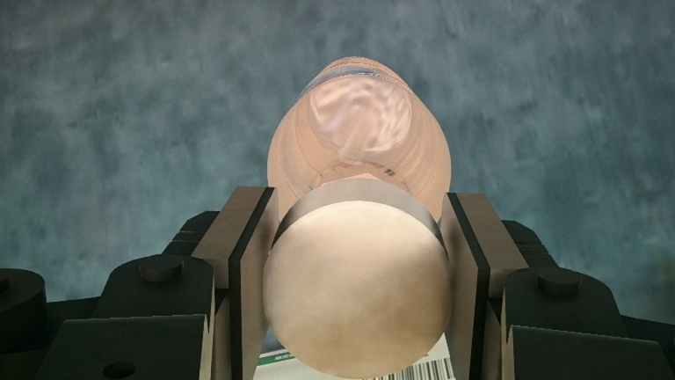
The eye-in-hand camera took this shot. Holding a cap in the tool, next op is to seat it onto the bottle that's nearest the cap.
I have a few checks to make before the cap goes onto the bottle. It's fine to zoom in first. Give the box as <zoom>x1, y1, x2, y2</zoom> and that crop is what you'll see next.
<zoom>150, 60, 470, 380</zoom>
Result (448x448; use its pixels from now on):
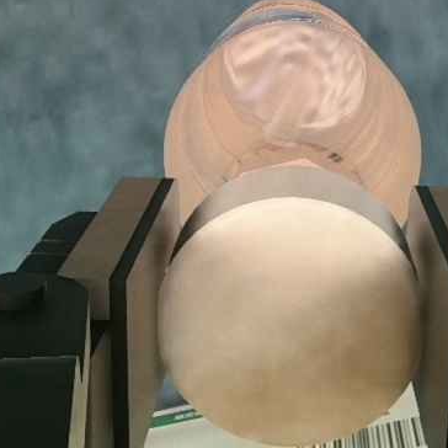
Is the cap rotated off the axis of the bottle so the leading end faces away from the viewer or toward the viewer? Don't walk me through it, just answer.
toward
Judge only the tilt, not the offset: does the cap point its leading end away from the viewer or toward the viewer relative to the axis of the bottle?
toward
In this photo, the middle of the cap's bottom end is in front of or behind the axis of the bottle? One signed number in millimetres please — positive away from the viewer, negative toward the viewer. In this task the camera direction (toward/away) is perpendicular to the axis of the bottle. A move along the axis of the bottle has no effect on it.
-2
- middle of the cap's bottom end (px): (291, 282)
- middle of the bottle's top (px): (291, 239)
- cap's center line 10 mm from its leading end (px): (290, 315)
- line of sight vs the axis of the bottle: 16.4 degrees
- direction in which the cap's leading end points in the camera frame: [0.03, -0.28, 0.96]
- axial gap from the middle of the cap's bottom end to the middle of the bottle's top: 25 mm
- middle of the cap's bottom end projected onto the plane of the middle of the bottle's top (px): (291, 229)
